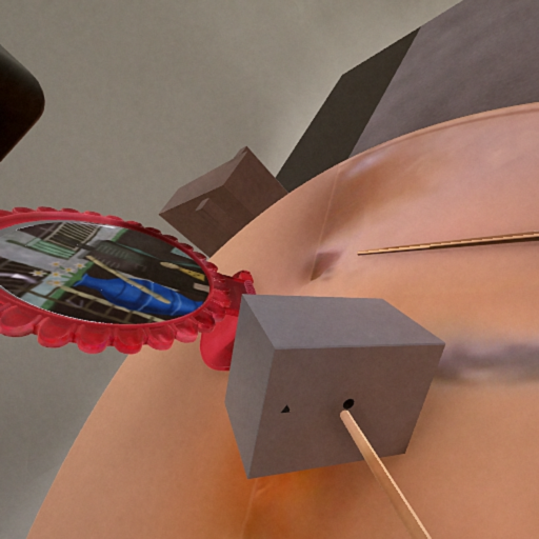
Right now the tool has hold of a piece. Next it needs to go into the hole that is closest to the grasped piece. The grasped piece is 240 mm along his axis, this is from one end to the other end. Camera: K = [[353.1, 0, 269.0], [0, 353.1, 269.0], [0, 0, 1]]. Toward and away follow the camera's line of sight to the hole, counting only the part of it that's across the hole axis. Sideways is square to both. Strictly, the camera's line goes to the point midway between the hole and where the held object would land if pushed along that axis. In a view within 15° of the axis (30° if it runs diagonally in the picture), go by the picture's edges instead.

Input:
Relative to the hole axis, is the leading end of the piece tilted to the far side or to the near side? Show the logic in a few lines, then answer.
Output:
If it were straight, the piece would be seen about 52° from end-on
It's seen about 40° from end-on
Its back end leans 52 - 40 = 12° to the near side, so its leading end points to the far side
Final answer: far side
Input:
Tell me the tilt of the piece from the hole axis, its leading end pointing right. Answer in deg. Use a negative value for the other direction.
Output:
2
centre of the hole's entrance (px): (348, 403)
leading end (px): (344, 414)
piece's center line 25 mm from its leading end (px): (374, 462)
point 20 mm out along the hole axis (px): (377, 442)
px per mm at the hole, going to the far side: 1.7
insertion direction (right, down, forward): [-0.32, -0.35, 0.88]
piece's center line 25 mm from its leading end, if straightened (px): (383, 469)
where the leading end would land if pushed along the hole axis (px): (339, 406)
